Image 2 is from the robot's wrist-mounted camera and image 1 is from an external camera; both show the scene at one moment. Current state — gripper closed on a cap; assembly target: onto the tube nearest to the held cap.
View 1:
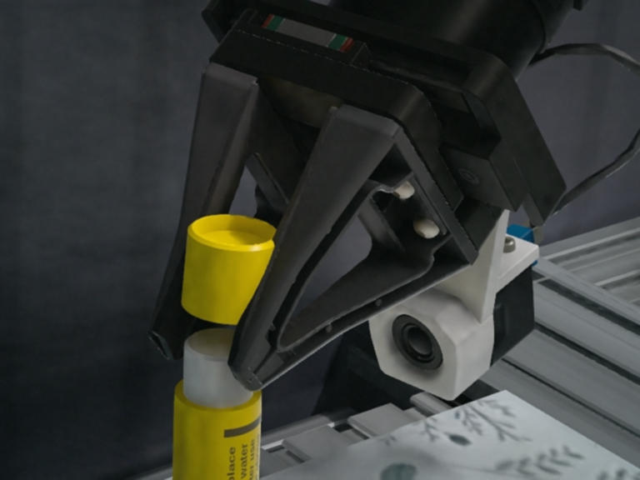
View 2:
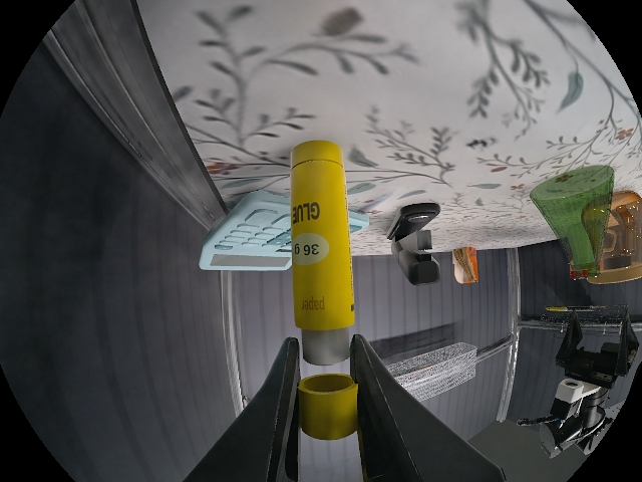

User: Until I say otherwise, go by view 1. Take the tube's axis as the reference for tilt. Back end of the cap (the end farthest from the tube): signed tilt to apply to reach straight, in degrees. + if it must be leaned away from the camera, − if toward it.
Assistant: -3.0°
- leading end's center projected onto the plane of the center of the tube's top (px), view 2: (326, 360)
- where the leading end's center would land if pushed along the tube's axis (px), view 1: (226, 338)
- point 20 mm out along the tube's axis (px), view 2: (328, 398)
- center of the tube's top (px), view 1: (219, 342)
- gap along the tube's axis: 10.2 mm
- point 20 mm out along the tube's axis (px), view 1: (221, 277)

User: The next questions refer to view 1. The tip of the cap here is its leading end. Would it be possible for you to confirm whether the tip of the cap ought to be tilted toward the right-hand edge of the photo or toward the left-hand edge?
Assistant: It ought to be tilted toward the right-hand edge.

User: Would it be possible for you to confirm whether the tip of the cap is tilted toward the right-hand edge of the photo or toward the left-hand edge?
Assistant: It is tilted toward the left-hand edge.
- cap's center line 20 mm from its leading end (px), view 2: (330, 421)
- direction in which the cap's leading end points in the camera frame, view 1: [-0.10, 0.93, 0.36]
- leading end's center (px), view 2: (327, 382)
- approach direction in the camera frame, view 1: [-0.05, 0.91, 0.41]
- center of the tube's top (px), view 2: (326, 358)
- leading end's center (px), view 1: (227, 305)

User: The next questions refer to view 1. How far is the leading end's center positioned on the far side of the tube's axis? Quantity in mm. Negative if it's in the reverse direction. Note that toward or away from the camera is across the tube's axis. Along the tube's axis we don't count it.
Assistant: 2.3

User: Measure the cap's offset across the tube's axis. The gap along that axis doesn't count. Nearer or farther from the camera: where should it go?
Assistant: nearer
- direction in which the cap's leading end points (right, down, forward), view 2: [-0.06, -0.97, 0.23]

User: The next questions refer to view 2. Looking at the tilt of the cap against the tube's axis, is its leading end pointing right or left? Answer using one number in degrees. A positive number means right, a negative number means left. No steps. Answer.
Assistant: -0.7
